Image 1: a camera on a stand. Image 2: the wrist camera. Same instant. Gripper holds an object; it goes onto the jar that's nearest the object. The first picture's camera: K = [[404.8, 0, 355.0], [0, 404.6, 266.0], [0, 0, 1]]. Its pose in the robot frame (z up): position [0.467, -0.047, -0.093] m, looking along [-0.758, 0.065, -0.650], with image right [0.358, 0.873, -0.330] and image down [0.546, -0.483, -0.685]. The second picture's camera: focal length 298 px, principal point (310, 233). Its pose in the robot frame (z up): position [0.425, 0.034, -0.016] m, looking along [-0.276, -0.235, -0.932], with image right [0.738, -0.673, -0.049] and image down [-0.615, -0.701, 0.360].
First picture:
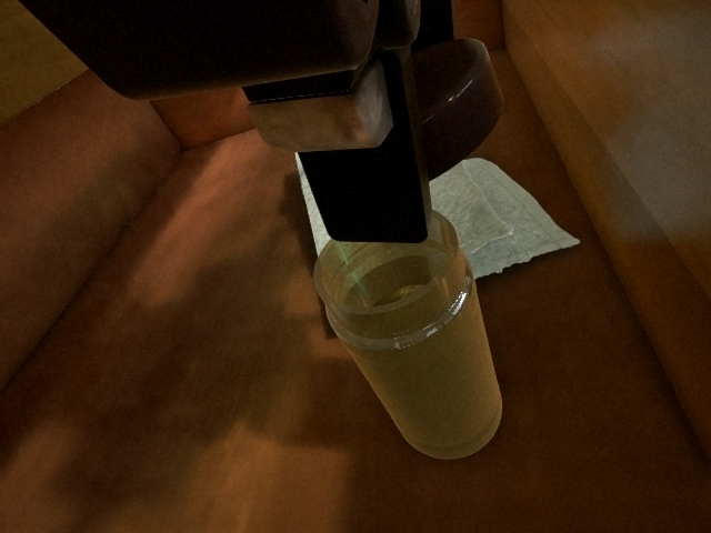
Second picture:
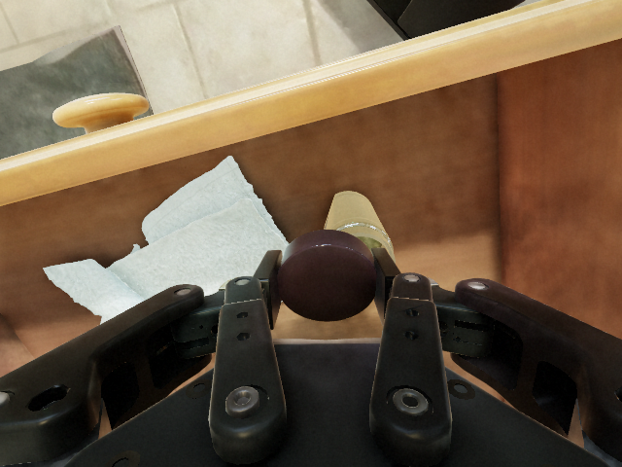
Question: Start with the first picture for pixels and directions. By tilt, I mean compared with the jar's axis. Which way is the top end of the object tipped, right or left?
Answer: It's tipped left.
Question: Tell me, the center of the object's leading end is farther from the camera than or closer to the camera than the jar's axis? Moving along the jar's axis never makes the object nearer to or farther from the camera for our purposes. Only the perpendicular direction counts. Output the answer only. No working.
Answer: Farther
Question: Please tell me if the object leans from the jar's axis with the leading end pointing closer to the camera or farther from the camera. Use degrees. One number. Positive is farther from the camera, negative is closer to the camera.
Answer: -4
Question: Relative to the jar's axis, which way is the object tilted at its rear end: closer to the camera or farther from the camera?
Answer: Farther
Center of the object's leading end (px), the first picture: (410, 141)
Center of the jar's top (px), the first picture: (381, 253)
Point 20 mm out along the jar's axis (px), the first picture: (356, 190)
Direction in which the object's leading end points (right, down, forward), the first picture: [0.50, 0.66, 0.56]
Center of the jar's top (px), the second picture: (359, 266)
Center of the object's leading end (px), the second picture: (326, 269)
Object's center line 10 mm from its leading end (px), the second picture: (327, 284)
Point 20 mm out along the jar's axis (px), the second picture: (363, 285)
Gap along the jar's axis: 20.5 mm
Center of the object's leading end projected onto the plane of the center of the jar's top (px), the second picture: (326, 251)
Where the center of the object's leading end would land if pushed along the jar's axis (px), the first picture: (428, 207)
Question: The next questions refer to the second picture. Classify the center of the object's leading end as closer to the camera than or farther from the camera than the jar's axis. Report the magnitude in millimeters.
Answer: Closer, 10.9 mm
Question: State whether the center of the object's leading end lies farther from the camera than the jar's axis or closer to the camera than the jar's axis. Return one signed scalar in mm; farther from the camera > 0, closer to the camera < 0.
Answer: -10.9
